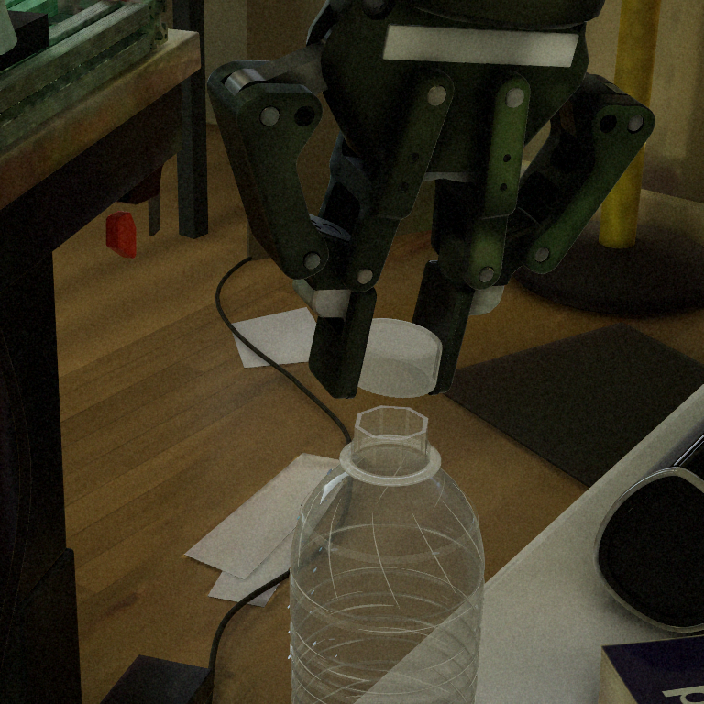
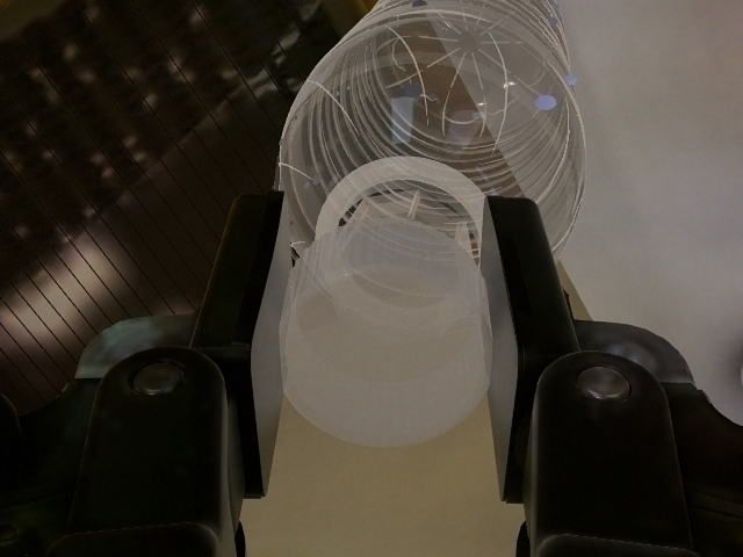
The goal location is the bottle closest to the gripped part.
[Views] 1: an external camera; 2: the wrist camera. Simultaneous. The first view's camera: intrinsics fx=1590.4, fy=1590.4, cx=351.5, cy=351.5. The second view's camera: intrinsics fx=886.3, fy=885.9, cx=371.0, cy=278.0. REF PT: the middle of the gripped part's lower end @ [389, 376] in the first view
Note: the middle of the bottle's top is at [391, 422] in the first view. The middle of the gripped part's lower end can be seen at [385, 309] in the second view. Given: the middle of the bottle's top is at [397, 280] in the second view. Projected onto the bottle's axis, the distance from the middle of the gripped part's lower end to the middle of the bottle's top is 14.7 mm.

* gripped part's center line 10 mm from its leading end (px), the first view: [394, 347]
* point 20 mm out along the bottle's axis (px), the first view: [393, 364]
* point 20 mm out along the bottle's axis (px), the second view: [377, 345]
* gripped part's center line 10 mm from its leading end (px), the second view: [384, 349]
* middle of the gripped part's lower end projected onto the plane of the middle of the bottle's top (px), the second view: [399, 264]
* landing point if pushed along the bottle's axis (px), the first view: [388, 418]
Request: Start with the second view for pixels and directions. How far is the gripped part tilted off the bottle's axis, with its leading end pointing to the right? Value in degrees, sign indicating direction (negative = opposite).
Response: -8
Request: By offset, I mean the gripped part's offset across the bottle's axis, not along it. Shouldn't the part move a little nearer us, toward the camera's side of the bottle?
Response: No
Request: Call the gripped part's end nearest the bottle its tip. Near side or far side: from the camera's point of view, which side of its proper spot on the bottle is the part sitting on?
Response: Near side
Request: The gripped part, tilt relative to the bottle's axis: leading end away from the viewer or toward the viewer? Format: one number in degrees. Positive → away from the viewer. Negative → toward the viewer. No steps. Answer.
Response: -1
